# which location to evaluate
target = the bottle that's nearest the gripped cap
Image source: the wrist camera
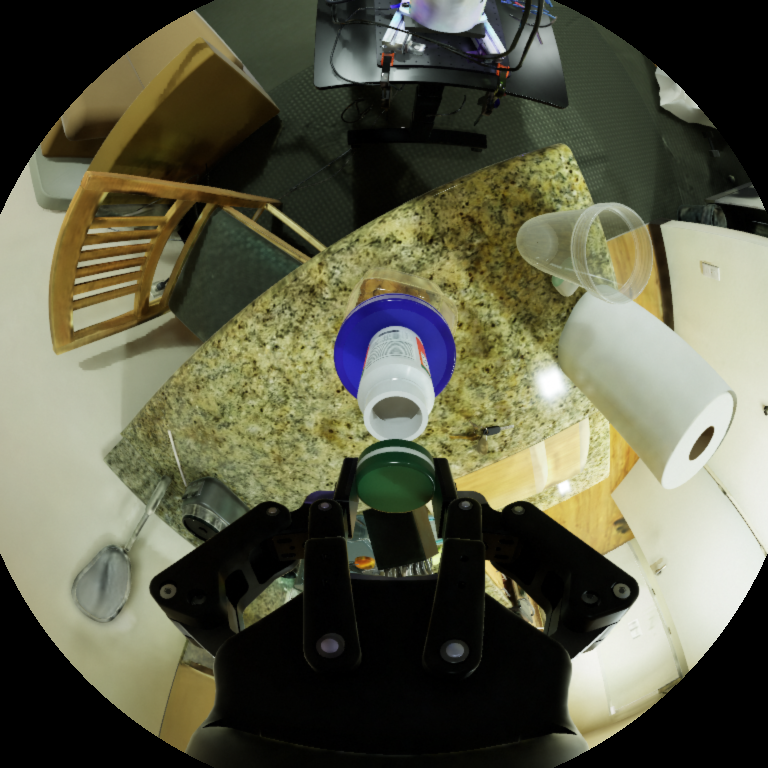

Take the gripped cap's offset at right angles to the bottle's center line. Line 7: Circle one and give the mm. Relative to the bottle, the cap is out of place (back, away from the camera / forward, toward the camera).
Back, away from the camera, 5.2 mm
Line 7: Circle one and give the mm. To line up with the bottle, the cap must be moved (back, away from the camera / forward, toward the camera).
Forward, toward the camera, 5.2 mm
